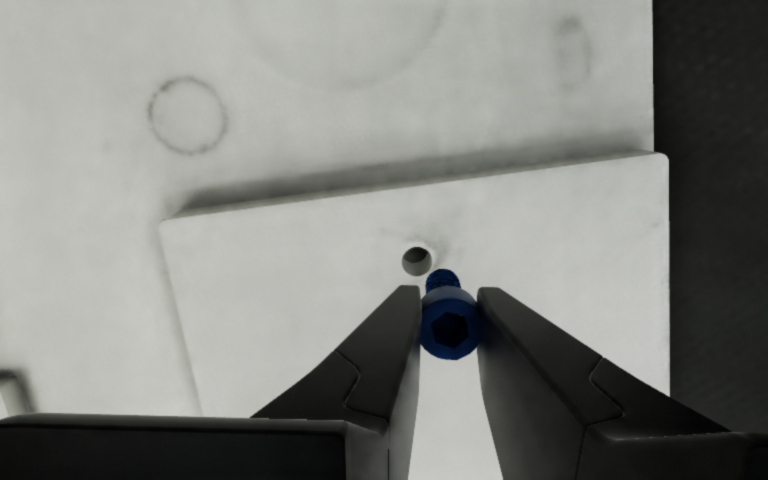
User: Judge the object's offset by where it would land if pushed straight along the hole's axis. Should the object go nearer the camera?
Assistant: No

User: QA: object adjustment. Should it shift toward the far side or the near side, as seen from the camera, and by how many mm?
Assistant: Far side, 3 mm

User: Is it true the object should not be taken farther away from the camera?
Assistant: No

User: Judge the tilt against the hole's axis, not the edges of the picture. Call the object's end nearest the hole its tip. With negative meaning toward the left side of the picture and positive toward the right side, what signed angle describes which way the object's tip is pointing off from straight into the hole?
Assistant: +3°

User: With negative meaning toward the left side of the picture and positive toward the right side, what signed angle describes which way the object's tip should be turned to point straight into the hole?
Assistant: -3°

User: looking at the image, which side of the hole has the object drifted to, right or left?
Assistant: right

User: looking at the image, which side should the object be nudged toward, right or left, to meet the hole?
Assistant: left

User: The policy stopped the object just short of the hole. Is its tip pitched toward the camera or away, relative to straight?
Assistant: Its tip is pitched away from the camera.

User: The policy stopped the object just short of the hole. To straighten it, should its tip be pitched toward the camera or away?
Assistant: Its tip should be pitched toward the camera.
